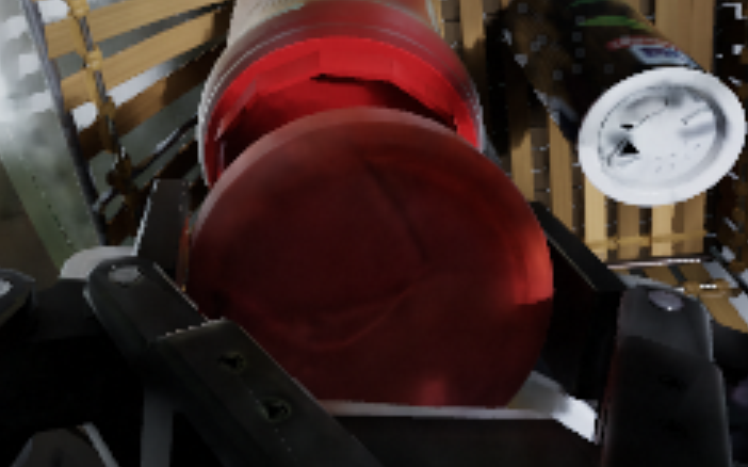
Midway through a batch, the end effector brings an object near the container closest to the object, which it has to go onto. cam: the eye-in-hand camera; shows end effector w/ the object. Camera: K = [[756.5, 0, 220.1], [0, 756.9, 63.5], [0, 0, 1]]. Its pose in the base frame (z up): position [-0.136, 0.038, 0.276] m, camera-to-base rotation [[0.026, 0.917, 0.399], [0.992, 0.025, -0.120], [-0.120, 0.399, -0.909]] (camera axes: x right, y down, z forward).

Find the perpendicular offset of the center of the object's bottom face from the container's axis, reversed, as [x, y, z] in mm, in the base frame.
[-1.7, -3.1, 0.0]

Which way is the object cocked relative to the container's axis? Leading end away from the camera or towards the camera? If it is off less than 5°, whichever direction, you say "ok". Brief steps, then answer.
Leading end at [358, 272]
10 mm back along its center line: [368, 297]
If it were straight, that would be at [360, 309]
The difference has a component of 10.2 px towards the camera
At about 4.46 px/mm, that's 10.2 / 4.46 = 2.3 mm
Its rear end leans asin(2.3 / 10) = 13° that way, so its leading end points away from the camera
Answer: Away

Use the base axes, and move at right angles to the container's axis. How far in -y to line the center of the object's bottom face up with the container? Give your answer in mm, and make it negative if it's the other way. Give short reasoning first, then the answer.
Move right ≈ -2.9 mm, along [-0.09, 1.00, 0.00]
Move away from the camera ≈ -2.0 mm, along [1.00, 0.09, 0.00]
y: -2.9 × 1.0 + -2.0 × 0.09 = -3.1 mm
Answer: 3.1

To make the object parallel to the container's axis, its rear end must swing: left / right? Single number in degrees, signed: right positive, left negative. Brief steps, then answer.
Leading end at [358, 272]
10 mm back along its center line: [368, 297]
If it were straight, that would be at [360, 309]
The difference has a component of 7.9 px right
At about 5.7 px/mm, that's 7.9 / 5.7 = 1.4 mm
Its rear end leans asin(1.4 / 10) = 8° that way, so its leading end points left
Answer: -8

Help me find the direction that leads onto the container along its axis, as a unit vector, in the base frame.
[0.00, 0.00, -1.00]

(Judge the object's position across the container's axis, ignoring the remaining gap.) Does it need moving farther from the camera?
No.

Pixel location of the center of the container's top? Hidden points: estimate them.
[339, 187]

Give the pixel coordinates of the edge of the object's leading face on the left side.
[188, 285]

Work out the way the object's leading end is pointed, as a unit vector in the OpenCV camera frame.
[0.01, -0.17, 0.99]

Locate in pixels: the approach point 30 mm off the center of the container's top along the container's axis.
[342, 275]

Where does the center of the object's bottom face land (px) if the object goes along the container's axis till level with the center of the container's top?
[352, 194]
